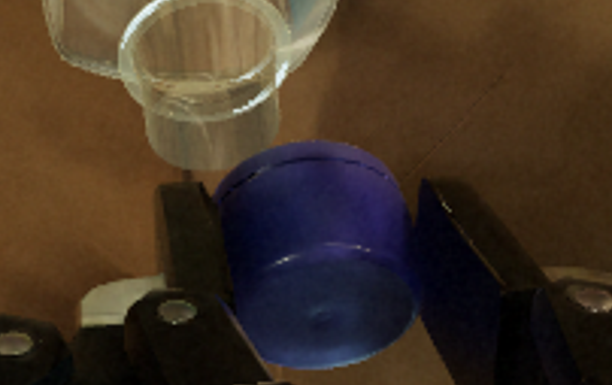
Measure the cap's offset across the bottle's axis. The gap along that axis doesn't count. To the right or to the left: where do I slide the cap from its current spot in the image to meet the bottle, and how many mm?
To the left, 12 mm
